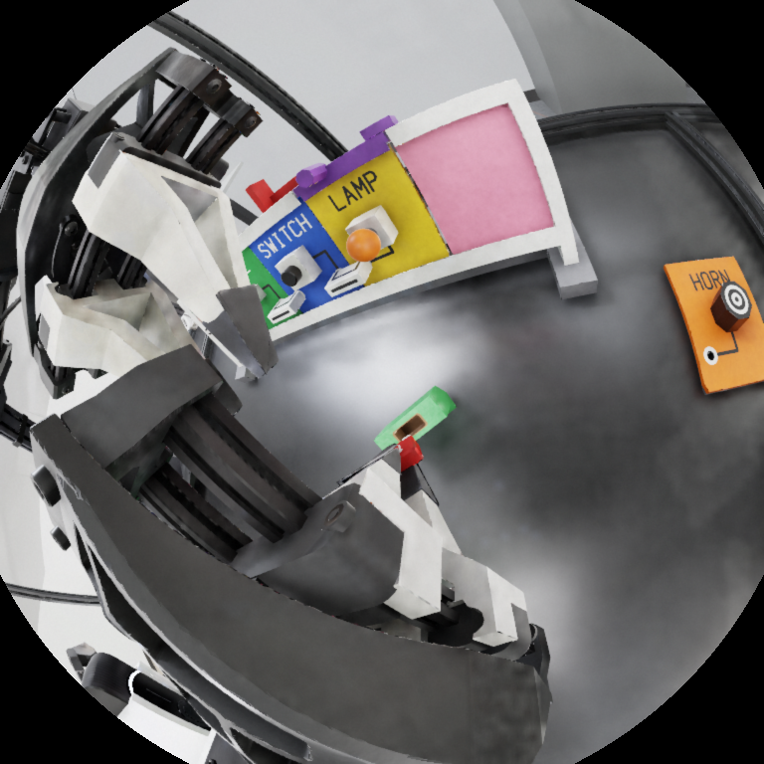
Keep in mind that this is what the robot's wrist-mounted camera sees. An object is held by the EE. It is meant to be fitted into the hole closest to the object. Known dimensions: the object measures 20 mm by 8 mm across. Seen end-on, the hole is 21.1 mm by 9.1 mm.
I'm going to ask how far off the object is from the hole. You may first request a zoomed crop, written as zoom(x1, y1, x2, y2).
zoom(340, 360, 460, 480)
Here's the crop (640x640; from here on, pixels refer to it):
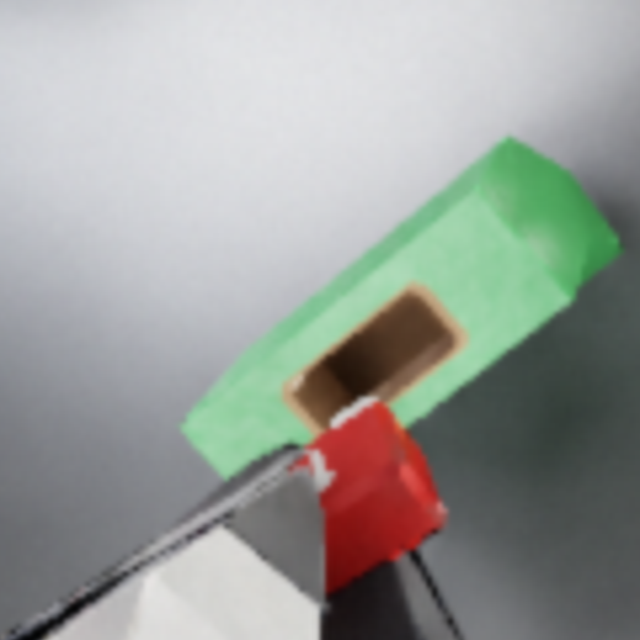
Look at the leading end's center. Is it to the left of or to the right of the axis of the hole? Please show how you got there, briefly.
Leading end at [301, 439], hole at [372, 366]
Gap along the axis ≈ 40.6 mm
Pushed straight in, it lands at [382, 316]
Its miss has a component of 8.7 px to the right
Scale that way ≈ 8.18 px/mm
Offset = 8.7 / 8.18 = 1.1 mm
So: Right
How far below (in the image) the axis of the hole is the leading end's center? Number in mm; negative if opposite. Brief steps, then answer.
Leading end at [301, 439], hole at [372, 366]
Gap along the axis ≈ 40.6 mm
Pushed straight in, it lands at [382, 316]
Its miss has a component of 51.0 px toward the top of the picture
Scale that way ≈ 7.8 px/mm
Offset = 51.0 / 7.8 = 6.5 mm
So: -6.5
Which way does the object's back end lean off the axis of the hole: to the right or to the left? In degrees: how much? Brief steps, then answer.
Leading end at [301, 439]
20 mm back along its center line: [320, 535]
If it were straight, that would be at [243, 523]
The difference has a component of 74.7 px to the right
At about 11.58 px/mm, that's 74.7 / 11.58 = 6.5 mm
Its back end leans asin(6.5 / 20) = 19° that way, so its leading end points to the left
So: Right, 19°
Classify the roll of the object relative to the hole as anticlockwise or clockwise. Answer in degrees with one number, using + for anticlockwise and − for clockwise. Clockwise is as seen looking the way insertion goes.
-9
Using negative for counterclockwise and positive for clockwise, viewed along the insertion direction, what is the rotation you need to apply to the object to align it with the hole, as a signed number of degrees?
-9°
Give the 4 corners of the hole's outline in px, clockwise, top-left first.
[285, 388], [412, 286], [462, 343], [333, 442]
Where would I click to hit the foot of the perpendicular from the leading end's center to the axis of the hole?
[289, 499]
